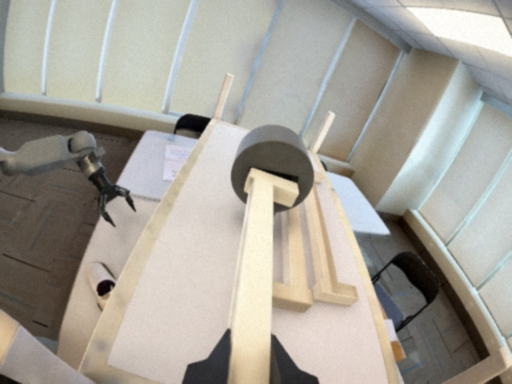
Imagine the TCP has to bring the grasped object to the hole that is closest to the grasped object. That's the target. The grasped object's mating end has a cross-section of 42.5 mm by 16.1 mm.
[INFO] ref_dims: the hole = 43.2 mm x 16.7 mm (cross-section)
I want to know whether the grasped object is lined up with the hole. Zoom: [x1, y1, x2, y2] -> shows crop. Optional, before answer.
[170, 140, 400, 370]
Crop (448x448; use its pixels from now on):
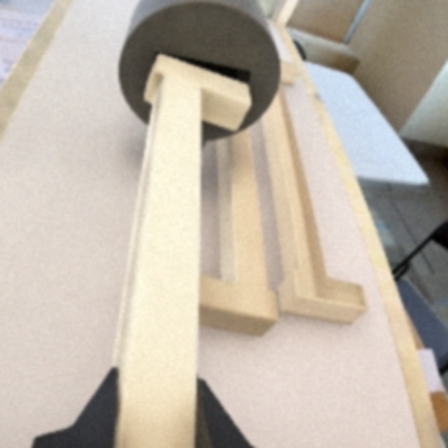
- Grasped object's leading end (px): [197, 83]
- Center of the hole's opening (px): [199, 77]
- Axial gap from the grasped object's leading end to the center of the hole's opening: 0.7 mm
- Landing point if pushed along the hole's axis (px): [197, 82]
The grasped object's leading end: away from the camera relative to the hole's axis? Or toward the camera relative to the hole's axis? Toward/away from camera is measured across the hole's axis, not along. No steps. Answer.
Away
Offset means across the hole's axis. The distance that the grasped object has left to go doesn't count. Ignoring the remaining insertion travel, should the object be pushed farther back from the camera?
No.
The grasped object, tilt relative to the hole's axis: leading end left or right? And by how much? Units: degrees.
Right, 1°
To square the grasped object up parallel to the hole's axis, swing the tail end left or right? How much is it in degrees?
Right, 1°
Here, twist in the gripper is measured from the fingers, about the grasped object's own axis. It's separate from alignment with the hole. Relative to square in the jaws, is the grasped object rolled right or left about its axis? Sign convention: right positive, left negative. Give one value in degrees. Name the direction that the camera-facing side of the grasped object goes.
11
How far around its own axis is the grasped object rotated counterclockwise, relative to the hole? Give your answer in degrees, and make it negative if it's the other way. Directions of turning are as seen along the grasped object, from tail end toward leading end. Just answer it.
-8
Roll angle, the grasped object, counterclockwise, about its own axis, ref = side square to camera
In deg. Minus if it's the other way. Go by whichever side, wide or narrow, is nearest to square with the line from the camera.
-21
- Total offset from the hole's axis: 2.5 mm
